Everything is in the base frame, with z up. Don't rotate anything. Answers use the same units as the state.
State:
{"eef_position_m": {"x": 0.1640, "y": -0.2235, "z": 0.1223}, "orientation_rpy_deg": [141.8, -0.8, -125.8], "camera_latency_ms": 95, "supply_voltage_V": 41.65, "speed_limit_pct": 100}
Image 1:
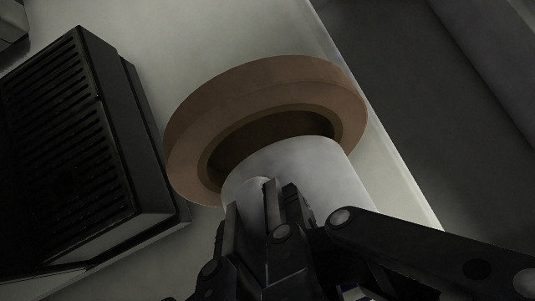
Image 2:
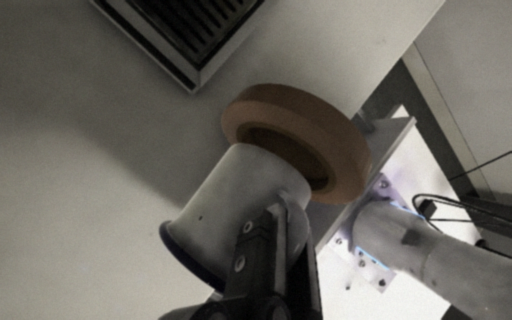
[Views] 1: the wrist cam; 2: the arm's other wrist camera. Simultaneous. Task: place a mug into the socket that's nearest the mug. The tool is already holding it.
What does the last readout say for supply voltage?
41.65 V
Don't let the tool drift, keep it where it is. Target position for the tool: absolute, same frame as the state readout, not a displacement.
{"x": 0.1640, "y": -0.2235, "z": 0.1223}
